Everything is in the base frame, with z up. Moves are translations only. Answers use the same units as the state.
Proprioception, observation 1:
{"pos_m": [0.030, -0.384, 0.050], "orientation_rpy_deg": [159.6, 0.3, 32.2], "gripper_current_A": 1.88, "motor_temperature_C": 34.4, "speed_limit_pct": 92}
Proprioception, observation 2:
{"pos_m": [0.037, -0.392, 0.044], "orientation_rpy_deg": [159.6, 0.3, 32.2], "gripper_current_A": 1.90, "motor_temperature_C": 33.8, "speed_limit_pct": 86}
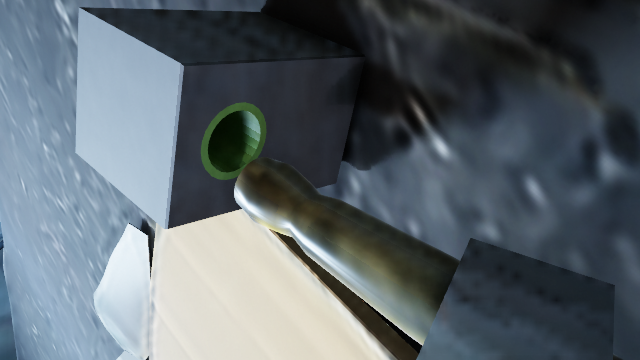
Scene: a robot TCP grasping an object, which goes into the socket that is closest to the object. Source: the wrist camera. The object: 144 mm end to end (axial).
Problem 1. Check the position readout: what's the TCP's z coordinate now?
0.044 m

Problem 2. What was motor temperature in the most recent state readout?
33.8 C
